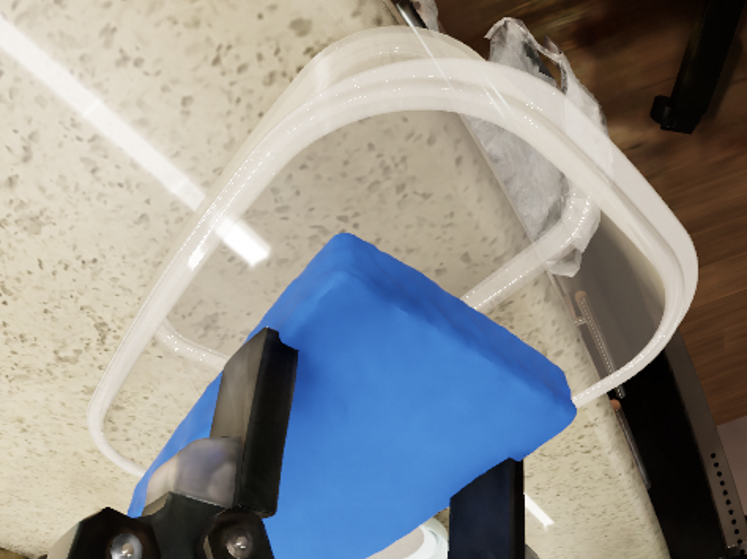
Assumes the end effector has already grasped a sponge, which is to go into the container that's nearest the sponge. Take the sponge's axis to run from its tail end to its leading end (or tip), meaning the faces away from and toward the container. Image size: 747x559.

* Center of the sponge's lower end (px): [325, 434]
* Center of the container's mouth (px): [353, 396]
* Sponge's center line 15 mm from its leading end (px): [327, 478]
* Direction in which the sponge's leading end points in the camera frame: [-0.08, -0.77, 0.63]
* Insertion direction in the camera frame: [-0.05, -0.86, 0.50]
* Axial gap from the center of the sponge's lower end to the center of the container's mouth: 12.8 mm
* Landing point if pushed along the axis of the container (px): [325, 396]

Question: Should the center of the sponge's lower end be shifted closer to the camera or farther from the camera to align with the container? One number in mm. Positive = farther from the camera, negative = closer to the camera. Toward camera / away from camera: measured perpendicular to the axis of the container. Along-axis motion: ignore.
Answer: 0.2

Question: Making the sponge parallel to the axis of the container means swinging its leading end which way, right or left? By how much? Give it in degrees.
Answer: Right, 1.3°

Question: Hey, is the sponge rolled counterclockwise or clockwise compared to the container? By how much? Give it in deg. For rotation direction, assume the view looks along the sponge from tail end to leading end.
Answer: Clockwise, 0.4°

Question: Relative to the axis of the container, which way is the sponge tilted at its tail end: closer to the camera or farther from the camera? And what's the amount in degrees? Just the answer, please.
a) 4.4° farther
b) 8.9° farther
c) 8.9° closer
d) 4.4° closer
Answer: c

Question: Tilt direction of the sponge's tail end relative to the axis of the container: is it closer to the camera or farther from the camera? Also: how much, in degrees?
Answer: Closer, 8.9°
